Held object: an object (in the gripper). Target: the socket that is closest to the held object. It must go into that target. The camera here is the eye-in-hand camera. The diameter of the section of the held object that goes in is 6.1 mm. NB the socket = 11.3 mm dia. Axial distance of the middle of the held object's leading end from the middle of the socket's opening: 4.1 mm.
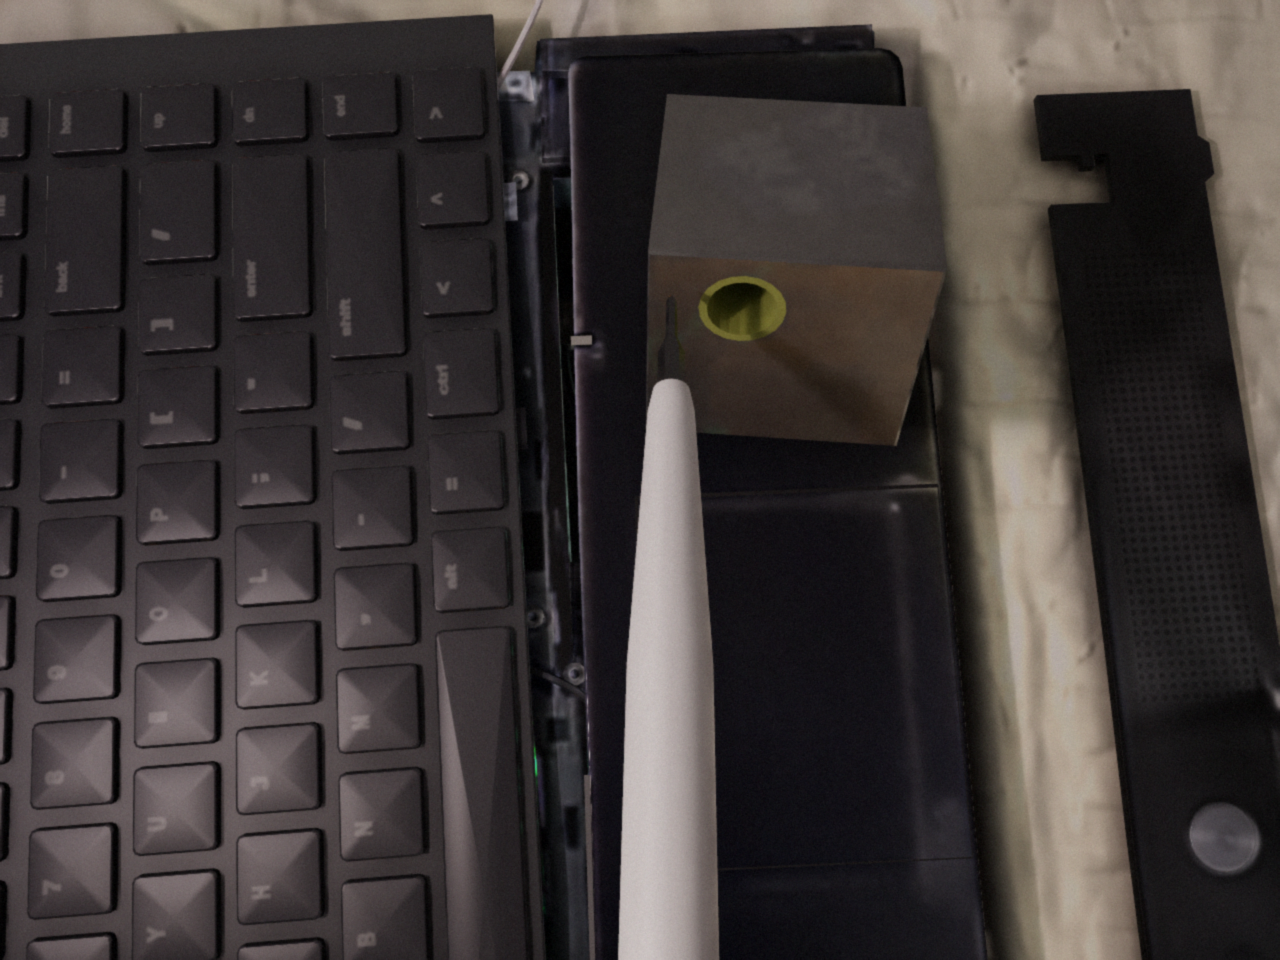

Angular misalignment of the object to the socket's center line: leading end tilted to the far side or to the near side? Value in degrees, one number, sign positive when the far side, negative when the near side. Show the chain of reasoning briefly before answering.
Leading end at [671, 293]
50 mm back along its center line: [670, 577]
If it were straight, that would be at [645, 566]
The difference has a component of 10.3 px to the far side
At about 4.4 px/mm, that's 10.3 / 4.4 = 2.3 mm
Its back end leans asin(2.3 / 50) = 3° that way, so its leading end points to the near side
Final answer: -3
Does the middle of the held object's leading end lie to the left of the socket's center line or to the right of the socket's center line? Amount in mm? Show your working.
Leading end at [671, 293], socket at [742, 309]
Gap along the axis ≈ 4.1 mm
Pushed straight in, it lands at [673, 275]
Its miss has a component of 70.9 px left
Scale that way ≈ 6.4 px/mm
Offset = 70.9 / 6.4 = 11.1 mm
Final answer: 11.1 mm left
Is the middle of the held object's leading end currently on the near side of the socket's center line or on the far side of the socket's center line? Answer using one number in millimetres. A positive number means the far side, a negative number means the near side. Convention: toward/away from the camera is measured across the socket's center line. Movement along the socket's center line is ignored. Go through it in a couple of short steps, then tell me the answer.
Leading end at [671, 293], socket at [742, 309]
Gap along the axis ≈ 4.1 mm
Pushed straight in, it lands at [673, 275]
Its miss has a component of 29.9 px to the near side
Scale that way ≈ 4.8 px/mm
Offset = 29.9 / 4.8 = 6.2 mm
Final answer: -6.2
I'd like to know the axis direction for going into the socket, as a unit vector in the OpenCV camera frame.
[0.08, -0.78, 0.62]
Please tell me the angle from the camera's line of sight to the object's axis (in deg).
45
